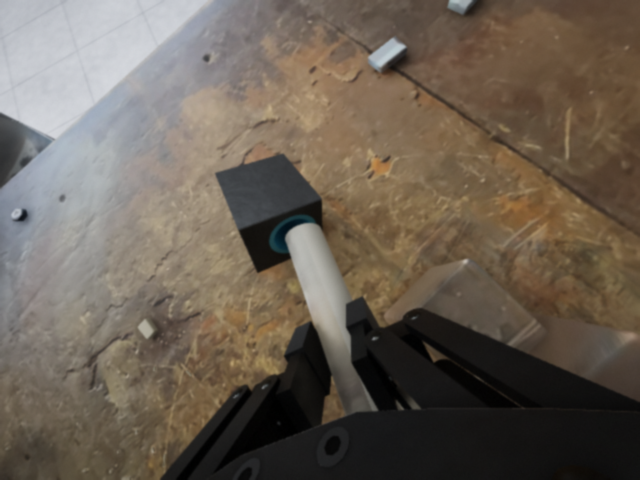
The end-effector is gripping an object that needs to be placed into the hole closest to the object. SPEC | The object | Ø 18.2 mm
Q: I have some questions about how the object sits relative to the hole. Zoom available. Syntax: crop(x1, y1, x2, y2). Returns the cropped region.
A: crop(220, 140, 470, 390)
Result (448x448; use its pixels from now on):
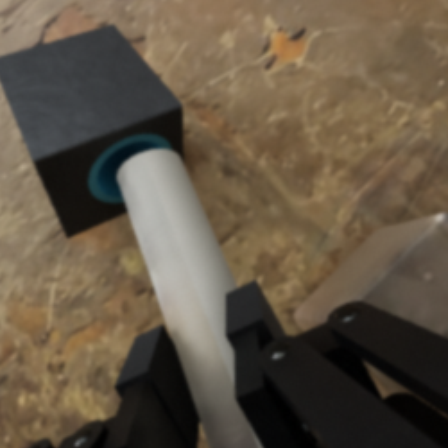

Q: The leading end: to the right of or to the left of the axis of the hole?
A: right

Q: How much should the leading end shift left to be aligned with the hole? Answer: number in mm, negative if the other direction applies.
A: 4

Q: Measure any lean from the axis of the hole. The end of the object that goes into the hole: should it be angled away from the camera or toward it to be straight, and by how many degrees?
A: Away from the camera, 6°

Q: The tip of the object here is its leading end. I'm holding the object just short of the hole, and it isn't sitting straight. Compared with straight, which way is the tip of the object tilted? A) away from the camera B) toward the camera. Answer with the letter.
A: B

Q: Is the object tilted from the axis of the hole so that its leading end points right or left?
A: right

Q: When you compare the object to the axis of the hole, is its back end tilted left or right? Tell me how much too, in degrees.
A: left, 10 degrees

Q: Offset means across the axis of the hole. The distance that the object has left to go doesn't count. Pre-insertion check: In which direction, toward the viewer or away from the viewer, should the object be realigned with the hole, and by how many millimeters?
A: Away from the viewer, 2 mm

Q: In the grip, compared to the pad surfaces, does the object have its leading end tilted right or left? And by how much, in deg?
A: 0 degrees

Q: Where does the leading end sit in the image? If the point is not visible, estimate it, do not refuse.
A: [149, 169]

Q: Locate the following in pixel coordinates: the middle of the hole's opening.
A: [132, 170]

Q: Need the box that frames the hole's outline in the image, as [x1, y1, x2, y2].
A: [97, 141, 164, 196]

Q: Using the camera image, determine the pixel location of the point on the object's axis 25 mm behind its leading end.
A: [180, 250]

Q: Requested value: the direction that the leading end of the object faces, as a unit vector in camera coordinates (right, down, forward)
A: [-0.34, -0.80, 0.49]

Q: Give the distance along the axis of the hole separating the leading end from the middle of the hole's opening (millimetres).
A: 5 mm

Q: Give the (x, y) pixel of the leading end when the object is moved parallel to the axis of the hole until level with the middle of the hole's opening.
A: [141, 157]

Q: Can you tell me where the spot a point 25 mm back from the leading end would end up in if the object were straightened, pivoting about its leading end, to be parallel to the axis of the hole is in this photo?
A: [194, 237]
